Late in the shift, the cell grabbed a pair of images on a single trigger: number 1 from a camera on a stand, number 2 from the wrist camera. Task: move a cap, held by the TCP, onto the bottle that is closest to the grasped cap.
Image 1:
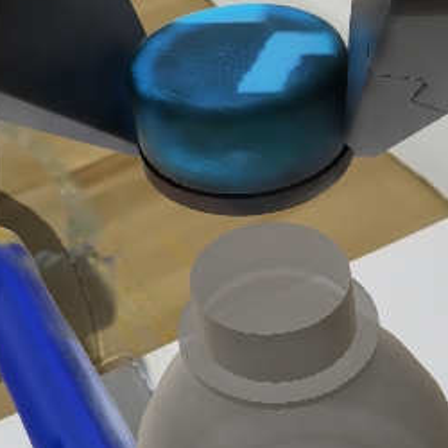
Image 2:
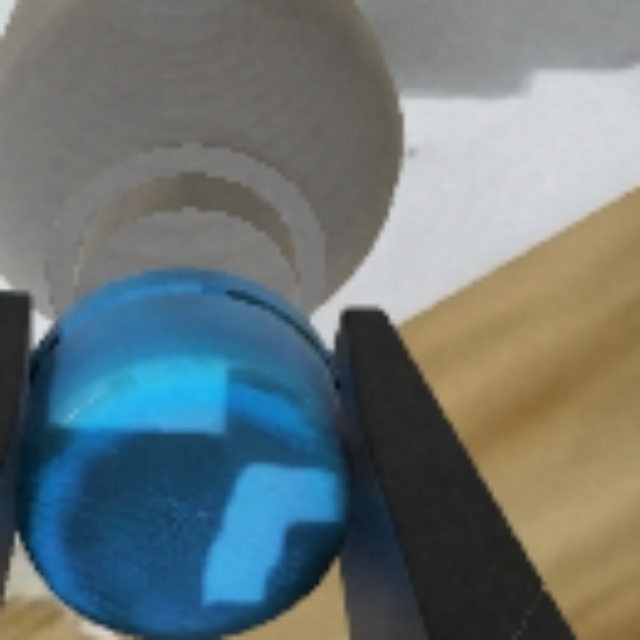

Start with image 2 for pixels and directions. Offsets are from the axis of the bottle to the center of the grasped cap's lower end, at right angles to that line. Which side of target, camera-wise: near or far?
Near.

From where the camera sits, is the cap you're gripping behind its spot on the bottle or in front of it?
In front

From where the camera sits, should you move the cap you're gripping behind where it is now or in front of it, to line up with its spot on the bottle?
Behind

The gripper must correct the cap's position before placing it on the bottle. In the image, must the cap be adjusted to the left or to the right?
To the right

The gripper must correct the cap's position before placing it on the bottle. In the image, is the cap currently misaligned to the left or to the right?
To the left

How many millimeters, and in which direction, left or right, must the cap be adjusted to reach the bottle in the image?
1.6 mm, right
